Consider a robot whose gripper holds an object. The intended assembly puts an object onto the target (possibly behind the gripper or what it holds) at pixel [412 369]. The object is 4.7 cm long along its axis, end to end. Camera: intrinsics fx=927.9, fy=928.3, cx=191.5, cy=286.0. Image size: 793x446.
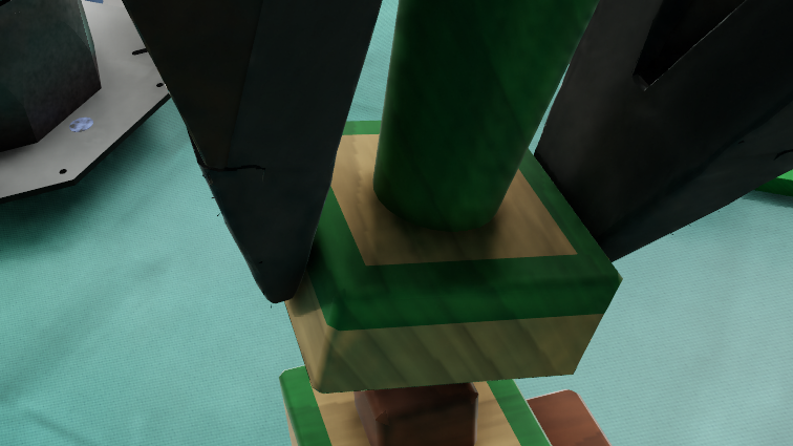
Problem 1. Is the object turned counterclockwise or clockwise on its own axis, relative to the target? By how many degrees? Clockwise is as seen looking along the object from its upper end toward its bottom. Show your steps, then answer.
Across its bottom, its midline runs from [280, 301] to [521, 286]
Matched to the target, that would run from [281, 302] to [521, 285]
So it's rolled about 1° clockwise
Answer: 1° clockwise
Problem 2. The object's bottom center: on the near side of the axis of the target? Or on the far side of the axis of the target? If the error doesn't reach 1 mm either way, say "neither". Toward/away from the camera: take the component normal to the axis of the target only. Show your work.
Bottom at [404, 293], target at [412, 369]
Gap along the axis ≈ 10.2 mm
Pushed straight on, it lands at [406, 348]
Its miss has a component of 20.4 px to the far side
Scale that way ≈ 5.82 px/mm
Offset = 20.4 / 5.82 = 3.5 mm
Answer: far side
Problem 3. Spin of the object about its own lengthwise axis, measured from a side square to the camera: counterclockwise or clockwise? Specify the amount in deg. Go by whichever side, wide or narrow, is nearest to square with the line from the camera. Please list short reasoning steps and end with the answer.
Across its bottom, its midline runs from [280, 301] to [521, 286]
Square to the camera, that would run from [282, 258] to [532, 331]
So it's rolled about 29° counterclockwise
Answer: 29° counterclockwise
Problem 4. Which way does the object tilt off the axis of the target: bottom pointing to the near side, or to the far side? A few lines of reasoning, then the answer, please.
If it were straight, the object would be seen about 45° from end-on
It's seen about 49° from end-on
Its upper end leans 49 - 45 = 4° to the far side, so its bottom points to the near side
Answer: near side
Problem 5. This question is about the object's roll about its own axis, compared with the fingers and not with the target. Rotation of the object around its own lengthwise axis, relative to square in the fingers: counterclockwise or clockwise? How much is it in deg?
0°
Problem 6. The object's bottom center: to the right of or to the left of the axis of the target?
left
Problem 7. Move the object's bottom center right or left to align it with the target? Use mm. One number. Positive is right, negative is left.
+0.7
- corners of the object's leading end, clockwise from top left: [254, 219], [475, 209], [578, 380], [312, 400]
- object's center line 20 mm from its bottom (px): [444, 160]
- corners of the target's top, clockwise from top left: [350, 346], [442, 322], [479, 393], [380, 419]
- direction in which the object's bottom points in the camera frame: [-0.07, 0.73, 0.68]
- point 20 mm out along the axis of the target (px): [408, 254]
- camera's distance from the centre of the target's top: 12.3 cm
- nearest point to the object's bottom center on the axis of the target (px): [410, 314]
